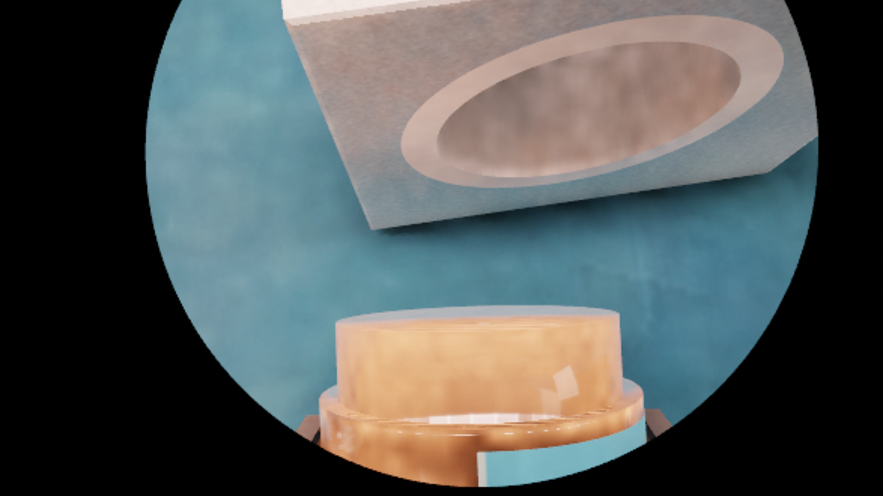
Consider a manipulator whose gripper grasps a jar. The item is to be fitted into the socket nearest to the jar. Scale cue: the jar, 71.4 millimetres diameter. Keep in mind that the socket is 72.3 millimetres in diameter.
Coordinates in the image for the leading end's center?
[475, 316]
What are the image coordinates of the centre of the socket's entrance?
[582, 123]
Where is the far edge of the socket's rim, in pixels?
[579, 170]
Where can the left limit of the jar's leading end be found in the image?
[341, 319]
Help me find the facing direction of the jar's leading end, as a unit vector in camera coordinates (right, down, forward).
[-0.04, -1.00, 0.05]
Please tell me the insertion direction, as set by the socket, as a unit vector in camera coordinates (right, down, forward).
[-0.14, -0.95, 0.27]
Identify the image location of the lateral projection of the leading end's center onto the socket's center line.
[621, 294]
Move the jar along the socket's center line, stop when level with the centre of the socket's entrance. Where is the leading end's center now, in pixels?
[447, 144]
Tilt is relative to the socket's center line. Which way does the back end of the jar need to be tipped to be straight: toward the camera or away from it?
The back end needs to be tipped toward the camera.
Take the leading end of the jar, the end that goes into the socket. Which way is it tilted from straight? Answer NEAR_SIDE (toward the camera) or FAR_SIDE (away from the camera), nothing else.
NEAR_SIDE
